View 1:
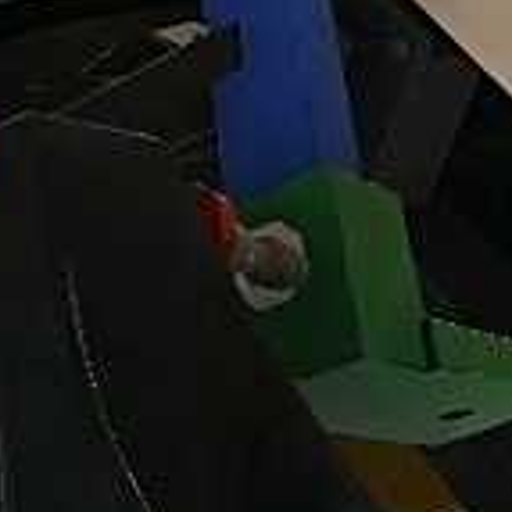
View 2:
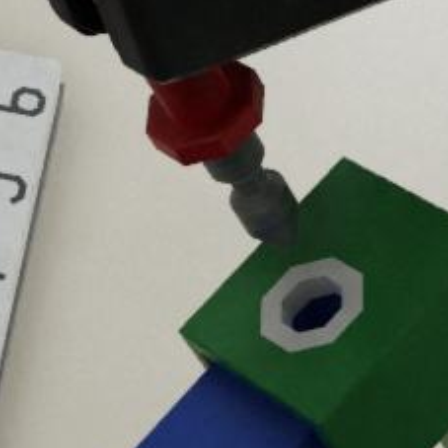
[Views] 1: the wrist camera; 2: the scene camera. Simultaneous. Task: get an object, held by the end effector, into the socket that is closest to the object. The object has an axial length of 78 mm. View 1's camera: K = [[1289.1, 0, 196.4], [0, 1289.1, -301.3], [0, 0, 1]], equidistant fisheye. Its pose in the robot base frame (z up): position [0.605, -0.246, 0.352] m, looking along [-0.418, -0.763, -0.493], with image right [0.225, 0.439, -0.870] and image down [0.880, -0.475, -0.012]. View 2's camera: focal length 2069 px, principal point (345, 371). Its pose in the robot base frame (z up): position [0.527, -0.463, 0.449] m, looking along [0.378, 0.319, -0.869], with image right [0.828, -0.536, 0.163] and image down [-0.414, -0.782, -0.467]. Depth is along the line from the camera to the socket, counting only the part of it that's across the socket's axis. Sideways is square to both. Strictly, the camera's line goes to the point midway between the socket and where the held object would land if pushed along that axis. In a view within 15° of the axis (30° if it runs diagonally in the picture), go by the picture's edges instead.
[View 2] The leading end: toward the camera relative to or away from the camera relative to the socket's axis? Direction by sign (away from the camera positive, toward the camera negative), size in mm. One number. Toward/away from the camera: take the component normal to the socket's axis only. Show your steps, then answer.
View 2: leading end at (285, 237), socket at (312, 304)
View 1: leading end at (299, 272), socket at (268, 265)
Let g be the gap along the axis, d the offset away from view 2's camera, and s the offset to the right in view 2
s ≈ 1.3 mm
In view 2 it looks 7.2 mm out along the axis: 0.69 g + 0.72 d = 7.2
In view 1 it looks -3.8 mm out along the axis: 0.64 g - 0.75 d - 0.18 s = -3.8
Solving: g = 2.9 mm, d = 7.2 mm
=> 7.2

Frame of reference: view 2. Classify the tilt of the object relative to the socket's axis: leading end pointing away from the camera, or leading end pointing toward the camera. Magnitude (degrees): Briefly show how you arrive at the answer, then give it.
If it were straight, the object would be seen about 46° from end-on
It's seen about 45° from end-on
Its rear end leans 46 - 45 = 1° toward the camera, so its leading end points away from the camera
=> Away, 1°
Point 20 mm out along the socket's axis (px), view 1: (161, 230)
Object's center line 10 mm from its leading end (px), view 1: (247, 255)
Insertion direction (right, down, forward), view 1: [0.65, 0.50, 0.58]
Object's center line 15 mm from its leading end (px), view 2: (226, 143)
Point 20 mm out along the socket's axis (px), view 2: (232, 179)
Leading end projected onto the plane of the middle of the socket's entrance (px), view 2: (296, 254)
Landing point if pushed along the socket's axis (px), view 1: (314, 276)
